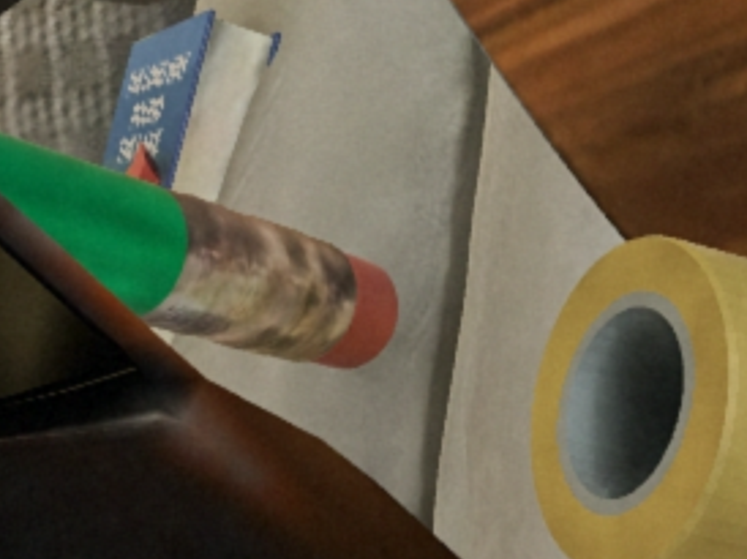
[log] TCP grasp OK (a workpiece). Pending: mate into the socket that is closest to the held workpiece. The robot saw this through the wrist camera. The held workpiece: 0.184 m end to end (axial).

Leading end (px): (356, 315)
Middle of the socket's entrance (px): (622, 402)
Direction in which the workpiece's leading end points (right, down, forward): [0.68, 0.28, 0.67]
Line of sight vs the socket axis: 57°
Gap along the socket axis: 22.8 mm
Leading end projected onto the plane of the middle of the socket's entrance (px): (618, 381)
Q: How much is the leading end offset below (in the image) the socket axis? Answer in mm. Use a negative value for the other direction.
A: -1.5
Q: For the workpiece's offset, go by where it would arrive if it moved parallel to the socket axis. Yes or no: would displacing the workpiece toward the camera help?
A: Yes
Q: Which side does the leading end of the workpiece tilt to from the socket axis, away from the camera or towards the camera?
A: Away
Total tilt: 28°
